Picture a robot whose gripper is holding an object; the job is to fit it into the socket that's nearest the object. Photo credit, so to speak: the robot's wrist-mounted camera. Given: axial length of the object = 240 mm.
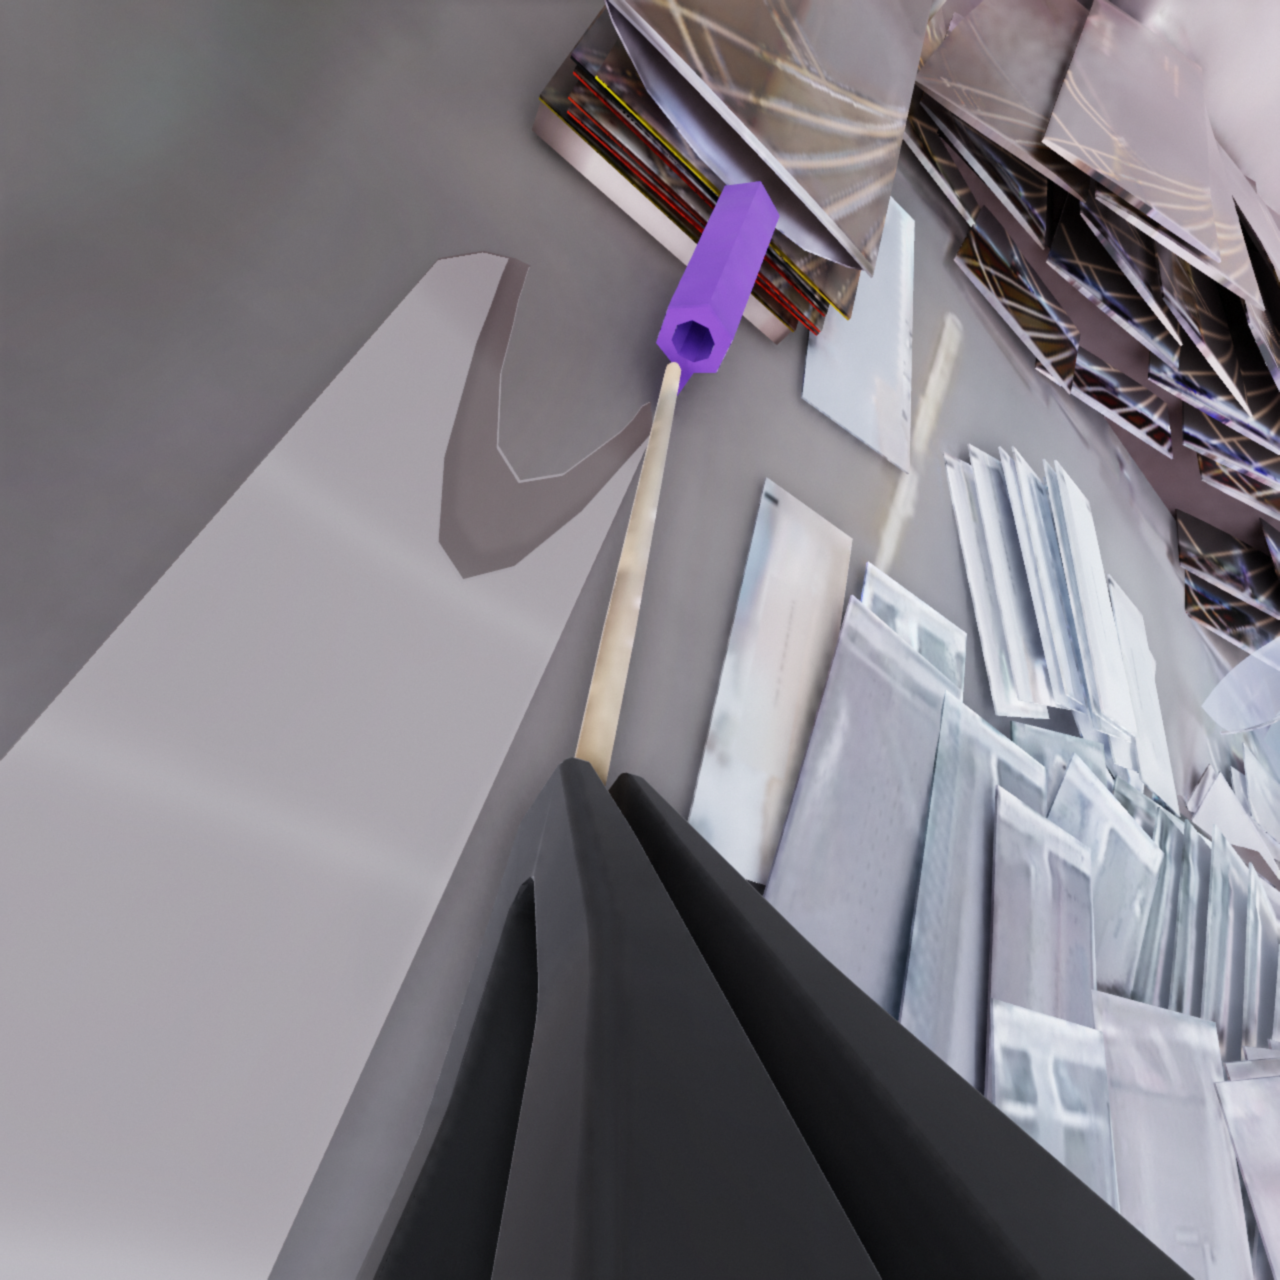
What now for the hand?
Tilt the object's back end 8 degrees left and 2 degrees away from the camera, pivoting on its leading end. Move the object 0.0015 m right and 0.0048 m toward the camera. Then guide it straight in.
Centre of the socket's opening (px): (692, 342)
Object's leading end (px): (674, 366)
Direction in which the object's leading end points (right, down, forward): [0.17, -0.90, 0.41]
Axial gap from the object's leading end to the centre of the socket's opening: 0.0027 m
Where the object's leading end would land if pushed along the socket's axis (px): (677, 357)
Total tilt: 8 degrees
